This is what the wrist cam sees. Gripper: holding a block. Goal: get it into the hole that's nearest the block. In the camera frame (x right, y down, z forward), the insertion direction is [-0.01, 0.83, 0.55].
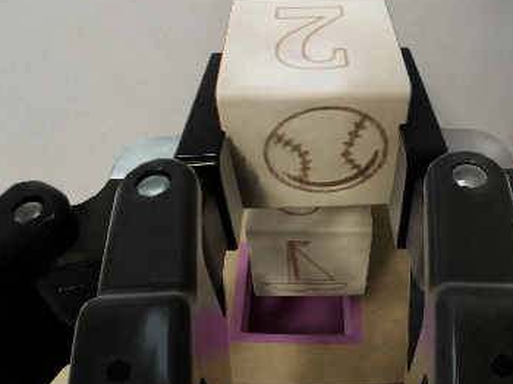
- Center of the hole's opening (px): (296, 290)
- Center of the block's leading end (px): (312, 153)
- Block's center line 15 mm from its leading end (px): (312, 100)
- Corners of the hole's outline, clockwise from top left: (249, 249), (346, 250), (351, 334), (240, 332)
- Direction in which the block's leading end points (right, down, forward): [0.03, 0.76, 0.65]
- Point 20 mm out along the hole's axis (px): (297, 249)
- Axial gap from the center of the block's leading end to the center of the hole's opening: 56.7 mm
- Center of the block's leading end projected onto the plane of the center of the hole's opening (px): (307, 299)

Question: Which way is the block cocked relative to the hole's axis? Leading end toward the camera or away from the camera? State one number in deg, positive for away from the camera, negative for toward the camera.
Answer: 7

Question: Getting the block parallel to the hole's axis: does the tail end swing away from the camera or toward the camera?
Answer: Away

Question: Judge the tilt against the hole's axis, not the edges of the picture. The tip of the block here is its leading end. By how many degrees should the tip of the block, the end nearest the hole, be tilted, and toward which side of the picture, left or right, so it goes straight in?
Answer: 2° to the left

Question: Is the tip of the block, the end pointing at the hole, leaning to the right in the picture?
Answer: Yes

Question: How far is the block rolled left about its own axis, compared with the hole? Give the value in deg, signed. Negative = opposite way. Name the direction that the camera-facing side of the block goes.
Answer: -2

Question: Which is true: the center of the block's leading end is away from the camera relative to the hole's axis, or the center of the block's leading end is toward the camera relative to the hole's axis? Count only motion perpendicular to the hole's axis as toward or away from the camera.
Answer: Toward
